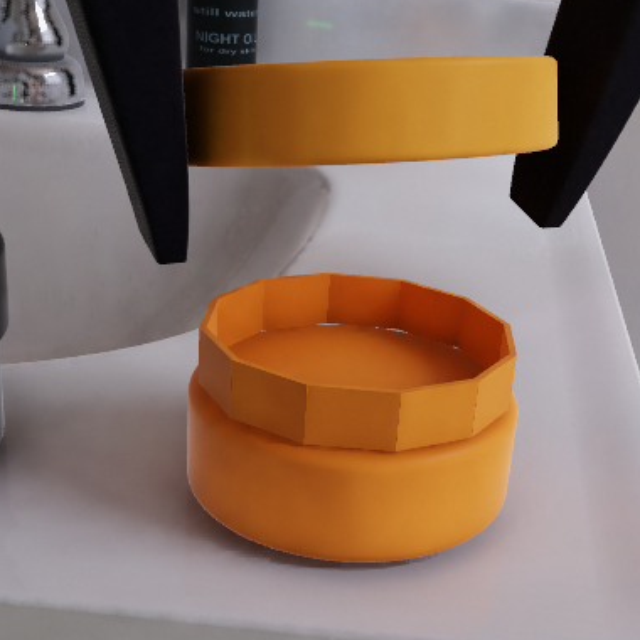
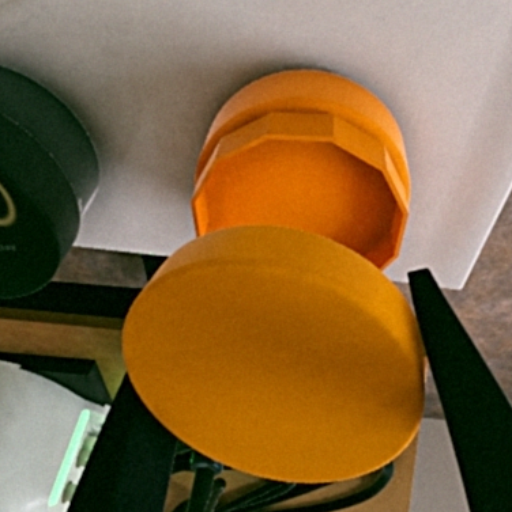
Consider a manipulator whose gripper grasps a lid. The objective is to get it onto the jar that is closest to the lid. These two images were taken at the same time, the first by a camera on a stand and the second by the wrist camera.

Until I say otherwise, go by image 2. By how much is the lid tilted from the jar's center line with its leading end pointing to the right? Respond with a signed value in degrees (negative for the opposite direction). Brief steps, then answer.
Leading end at [278, 344]
10 mm back along its center line: [269, 371]
If it were straight, that would be at [274, 377]
The difference has a component of 5.7 px to the left
At about 4.0 px/mm, that's 5.7 / 4.0 = 1.4 mm
Its tail end leans asin(1.4 / 10) = 8° that way, so its leading end points to the right
So: +8
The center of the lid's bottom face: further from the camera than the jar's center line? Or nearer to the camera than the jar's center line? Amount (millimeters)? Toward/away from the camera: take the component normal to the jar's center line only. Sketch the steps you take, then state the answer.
Image 2: leading end at [278, 344], jar at [296, 230]
Image 1: leading end at [363, 153], jar at [360, 324]
Let g be the gap along the axis, d the offset away from image 2's camera, and s the offset to the right in image 2
s ≈ -1.5 mm
In image 2 it looks 30.8 mm out along the axis: 0.65 g + 0.76 d + 0.01 s = 30.8
In image 1 it looks 32.5 mm out along the axis: 0.93 g - 0.37 d - 0.03 s = 32.5
Solving: g = 38.1 mm, d = 8.0 mm
So: 8.0 mm further
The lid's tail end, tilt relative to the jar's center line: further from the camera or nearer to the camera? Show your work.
If it were straight, the lid would be seen about 54° from end-on
It's seen about 45° from end-on
Its tail end leans 54 - 45 = 9° nearer to the camera, so its leading end points further from the camera
So: nearer
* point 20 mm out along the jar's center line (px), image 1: [367, 233]
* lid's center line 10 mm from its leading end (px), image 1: [360, 99]
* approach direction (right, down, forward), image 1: [-0.10, 0.90, 0.43]
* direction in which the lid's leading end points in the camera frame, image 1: [0.04, 0.96, 0.26]
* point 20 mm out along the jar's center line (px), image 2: [291, 276]
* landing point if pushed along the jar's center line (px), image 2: [289, 248]
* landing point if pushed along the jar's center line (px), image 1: [349, 338]
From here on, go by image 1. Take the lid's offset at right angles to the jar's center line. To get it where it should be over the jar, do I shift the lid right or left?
right
